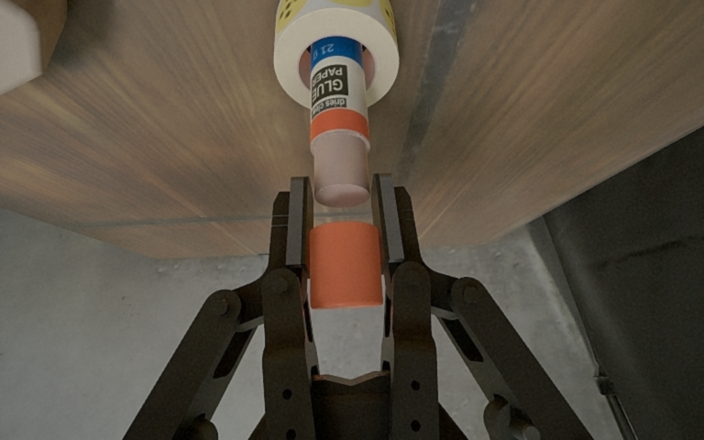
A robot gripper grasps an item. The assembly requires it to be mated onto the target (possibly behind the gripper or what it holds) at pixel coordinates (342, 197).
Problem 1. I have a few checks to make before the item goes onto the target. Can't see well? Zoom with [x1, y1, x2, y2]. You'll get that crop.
[230, 110, 410, 290]
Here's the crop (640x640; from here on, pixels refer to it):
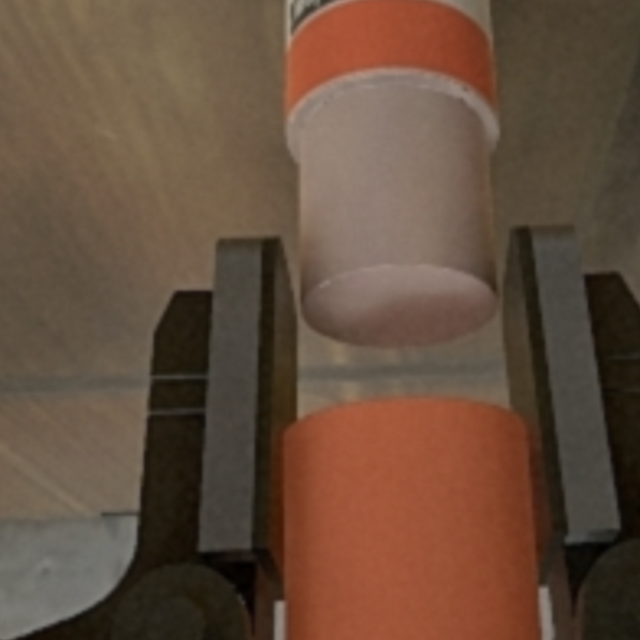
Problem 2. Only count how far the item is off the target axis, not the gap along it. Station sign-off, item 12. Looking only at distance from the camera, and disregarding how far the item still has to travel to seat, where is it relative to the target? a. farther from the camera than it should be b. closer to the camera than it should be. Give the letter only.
b
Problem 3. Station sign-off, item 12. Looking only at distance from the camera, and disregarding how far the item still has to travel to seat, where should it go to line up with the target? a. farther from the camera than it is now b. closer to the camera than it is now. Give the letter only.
a
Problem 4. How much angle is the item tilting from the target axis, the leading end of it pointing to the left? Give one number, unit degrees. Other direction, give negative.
0
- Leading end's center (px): [405, 435]
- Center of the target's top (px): [400, 311]
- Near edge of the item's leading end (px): [403, 396]
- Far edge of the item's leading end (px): [406, 466]
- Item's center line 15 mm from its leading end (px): [411, 570]
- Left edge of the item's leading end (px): [284, 440]
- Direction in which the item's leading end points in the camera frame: [-0.05, -0.94, 0.32]
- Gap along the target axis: 16.5 mm
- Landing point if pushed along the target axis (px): [399, 300]
